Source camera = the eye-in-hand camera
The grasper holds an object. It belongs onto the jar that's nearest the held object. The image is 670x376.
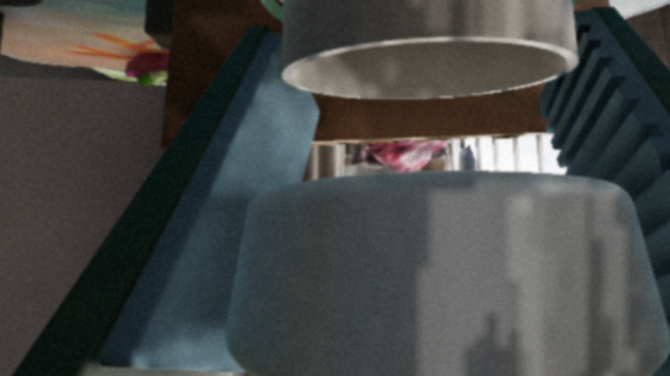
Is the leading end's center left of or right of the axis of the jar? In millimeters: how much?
0 mm

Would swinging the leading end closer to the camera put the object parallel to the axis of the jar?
yes

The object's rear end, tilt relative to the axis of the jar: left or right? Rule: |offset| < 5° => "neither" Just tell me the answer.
neither
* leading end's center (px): (433, 199)
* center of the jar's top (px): (426, 81)
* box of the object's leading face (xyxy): [253, 166, 626, 211]
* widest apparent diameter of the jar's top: 299 px
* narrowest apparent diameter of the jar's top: 61 px
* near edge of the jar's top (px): (424, 36)
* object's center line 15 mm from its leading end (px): (437, 316)
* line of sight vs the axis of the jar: 79.3°
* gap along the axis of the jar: 18 mm
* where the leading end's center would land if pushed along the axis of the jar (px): (428, 81)
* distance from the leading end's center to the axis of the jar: 0 mm
